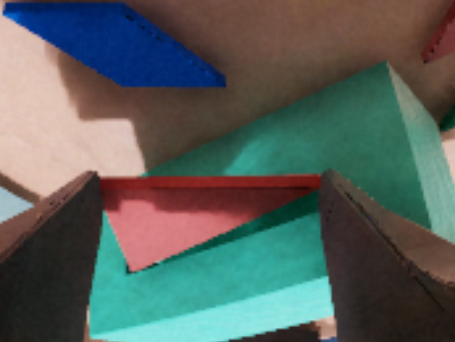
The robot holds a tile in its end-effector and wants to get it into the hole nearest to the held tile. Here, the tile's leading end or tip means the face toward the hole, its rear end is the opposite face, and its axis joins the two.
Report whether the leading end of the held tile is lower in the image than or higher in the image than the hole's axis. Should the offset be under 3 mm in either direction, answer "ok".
ok
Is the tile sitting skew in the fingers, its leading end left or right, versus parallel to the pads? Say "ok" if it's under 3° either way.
right
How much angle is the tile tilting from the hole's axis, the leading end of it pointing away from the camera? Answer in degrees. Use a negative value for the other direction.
-10
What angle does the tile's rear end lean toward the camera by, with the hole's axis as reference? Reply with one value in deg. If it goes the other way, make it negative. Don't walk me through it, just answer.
-10
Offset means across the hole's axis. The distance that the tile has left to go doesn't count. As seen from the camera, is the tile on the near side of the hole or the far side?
near
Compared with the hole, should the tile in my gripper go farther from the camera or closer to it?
It should go farther from the camera.
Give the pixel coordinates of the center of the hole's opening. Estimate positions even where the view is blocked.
(219, 232)
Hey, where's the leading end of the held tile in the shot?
(213, 232)
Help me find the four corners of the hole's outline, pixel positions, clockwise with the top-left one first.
(124, 254), (339, 174), (345, 201), (125, 276)
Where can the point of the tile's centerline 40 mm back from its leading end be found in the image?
(105, 186)
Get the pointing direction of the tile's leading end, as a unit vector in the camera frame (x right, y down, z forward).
[0.70, 0.41, 0.58]
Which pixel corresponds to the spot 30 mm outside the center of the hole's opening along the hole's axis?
(155, 207)
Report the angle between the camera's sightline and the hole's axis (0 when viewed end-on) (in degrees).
41°
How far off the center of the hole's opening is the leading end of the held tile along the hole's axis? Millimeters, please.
7 mm
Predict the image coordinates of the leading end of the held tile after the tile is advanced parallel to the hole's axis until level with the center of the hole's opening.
(226, 237)
